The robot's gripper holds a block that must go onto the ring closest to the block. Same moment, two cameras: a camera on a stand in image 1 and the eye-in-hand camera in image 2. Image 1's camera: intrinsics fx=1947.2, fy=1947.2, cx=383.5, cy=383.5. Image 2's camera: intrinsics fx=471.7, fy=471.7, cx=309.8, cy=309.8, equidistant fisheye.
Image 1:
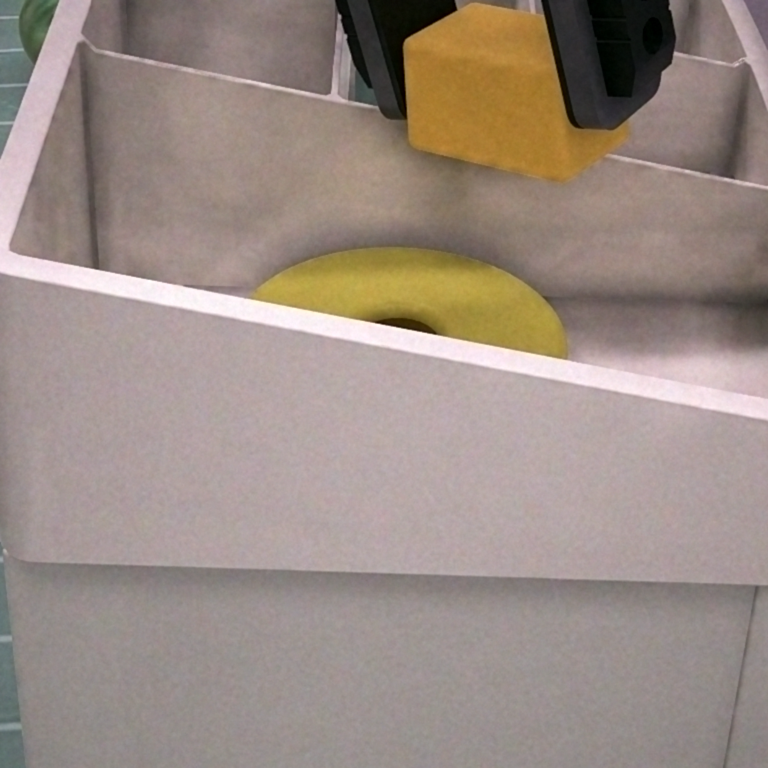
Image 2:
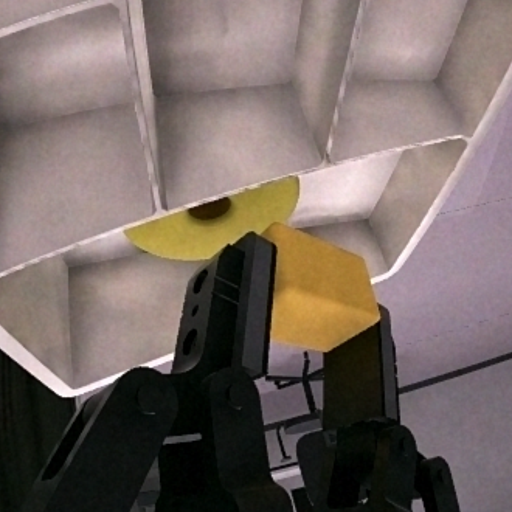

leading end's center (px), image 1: (518, 145)
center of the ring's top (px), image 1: (399, 328)
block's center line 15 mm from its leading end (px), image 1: (516, 71)
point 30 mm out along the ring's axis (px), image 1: (405, 192)
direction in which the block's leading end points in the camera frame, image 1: [0.06, 0.86, 0.51]
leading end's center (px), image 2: (296, 259)
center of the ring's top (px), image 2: (210, 212)
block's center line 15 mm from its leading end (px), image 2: (305, 303)
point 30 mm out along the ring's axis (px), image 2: (224, 286)
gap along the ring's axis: 33 mm
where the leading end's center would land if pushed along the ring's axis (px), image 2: (272, 176)
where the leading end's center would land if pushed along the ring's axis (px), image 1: (507, 292)

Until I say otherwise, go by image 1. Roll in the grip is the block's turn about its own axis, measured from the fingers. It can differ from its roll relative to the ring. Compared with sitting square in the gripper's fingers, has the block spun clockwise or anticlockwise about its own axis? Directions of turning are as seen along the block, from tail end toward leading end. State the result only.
anticlockwise

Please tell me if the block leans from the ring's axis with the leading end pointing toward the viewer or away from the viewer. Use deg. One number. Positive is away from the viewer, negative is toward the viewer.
-4

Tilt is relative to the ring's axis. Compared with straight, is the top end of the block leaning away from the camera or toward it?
Away

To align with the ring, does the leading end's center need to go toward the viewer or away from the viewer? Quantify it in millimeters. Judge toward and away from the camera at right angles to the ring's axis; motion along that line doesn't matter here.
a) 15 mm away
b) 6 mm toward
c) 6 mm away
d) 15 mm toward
d

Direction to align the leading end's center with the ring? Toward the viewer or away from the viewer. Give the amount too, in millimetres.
15 mm toward
